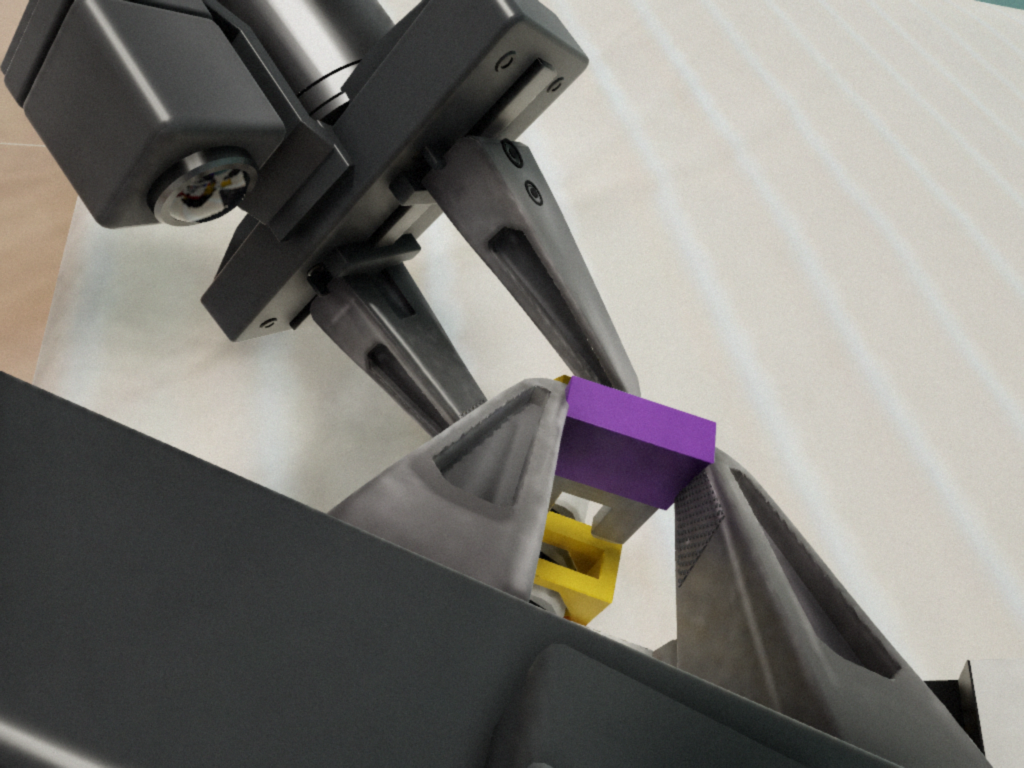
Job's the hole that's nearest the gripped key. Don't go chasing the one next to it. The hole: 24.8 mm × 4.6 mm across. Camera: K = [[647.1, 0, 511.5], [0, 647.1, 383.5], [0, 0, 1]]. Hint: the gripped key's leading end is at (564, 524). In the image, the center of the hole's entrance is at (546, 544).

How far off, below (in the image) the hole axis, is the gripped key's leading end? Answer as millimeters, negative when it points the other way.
-3

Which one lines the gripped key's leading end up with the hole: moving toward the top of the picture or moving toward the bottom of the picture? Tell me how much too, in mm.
down, 3 mm

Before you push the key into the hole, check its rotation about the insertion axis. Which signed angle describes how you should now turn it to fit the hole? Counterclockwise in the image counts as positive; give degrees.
-2°

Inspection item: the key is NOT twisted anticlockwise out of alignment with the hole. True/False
False

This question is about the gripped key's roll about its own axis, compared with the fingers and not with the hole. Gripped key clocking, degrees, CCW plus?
+7°

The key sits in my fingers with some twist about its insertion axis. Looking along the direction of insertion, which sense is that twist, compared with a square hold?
Counterclockwise

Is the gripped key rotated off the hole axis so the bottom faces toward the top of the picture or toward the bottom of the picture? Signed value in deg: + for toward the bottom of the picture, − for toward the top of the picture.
-1
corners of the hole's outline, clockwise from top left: (494, 511), (604, 550), (599, 579), (486, 538)
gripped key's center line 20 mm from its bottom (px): (595, 482)
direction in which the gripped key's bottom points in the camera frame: [-0.21, 0.55, 0.80]
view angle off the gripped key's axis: 28 degrees
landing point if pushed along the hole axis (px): (557, 533)
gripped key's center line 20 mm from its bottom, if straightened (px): (595, 480)
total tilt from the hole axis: 1 degree
